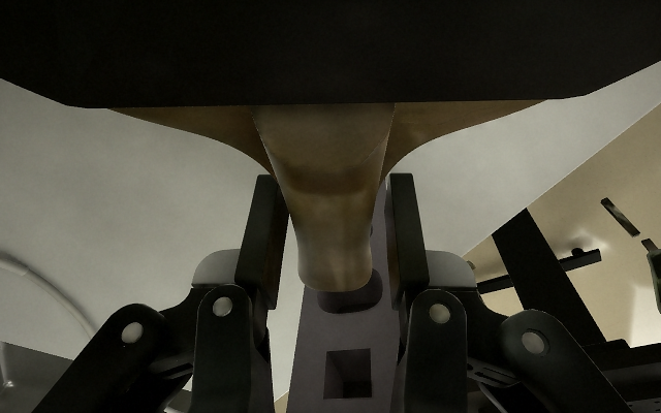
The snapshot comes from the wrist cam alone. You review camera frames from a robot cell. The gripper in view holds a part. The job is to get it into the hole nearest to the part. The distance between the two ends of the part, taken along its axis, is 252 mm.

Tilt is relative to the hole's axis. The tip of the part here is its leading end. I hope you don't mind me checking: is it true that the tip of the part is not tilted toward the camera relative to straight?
Yes
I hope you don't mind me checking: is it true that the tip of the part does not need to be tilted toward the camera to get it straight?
No
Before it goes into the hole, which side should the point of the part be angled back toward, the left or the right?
It should be angled back toward the right.
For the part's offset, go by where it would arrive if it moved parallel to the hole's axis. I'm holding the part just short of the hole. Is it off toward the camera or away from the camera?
It's off toward the camera.
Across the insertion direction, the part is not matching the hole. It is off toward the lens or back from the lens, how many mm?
Toward the lens, 7.7 mm.
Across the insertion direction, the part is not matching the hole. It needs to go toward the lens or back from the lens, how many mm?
Back from the lens, 7.7 mm.
